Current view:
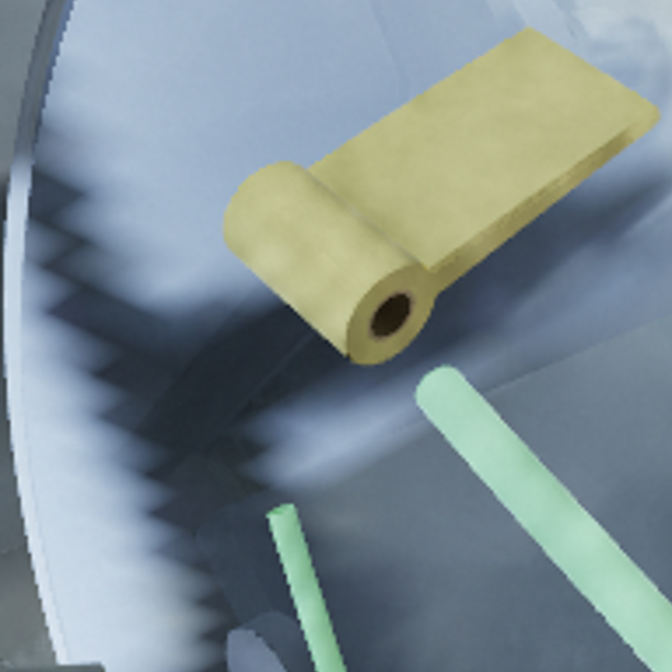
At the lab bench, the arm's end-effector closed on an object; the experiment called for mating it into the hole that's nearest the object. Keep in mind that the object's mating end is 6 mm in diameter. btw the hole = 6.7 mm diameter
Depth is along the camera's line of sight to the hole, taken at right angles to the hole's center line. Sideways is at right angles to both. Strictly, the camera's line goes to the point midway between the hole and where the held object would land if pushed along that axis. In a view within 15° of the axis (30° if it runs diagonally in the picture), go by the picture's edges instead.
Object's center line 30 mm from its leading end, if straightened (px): [623, 546]
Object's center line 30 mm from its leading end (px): [592, 560]
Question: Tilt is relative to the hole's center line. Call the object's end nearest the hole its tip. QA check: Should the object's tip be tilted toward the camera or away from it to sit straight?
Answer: The tip should be tilted 6° toward the camera.
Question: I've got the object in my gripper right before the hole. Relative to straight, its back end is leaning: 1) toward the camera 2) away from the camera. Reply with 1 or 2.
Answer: 1
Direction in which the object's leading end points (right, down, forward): [-0.62, -0.61, 0.49]
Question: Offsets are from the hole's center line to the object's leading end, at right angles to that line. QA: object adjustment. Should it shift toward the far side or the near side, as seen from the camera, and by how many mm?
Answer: Far side, 9.8 mm
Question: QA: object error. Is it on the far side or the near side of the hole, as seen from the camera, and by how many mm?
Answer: Near side, 9.8 mm
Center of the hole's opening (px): [391, 315]
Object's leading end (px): [437, 387]
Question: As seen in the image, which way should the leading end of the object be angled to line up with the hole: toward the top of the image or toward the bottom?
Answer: bottom
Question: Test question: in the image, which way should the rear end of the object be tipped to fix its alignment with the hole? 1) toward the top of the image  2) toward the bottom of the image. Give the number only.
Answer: 1
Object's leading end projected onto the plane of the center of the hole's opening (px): [342, 304]
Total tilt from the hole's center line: 9°
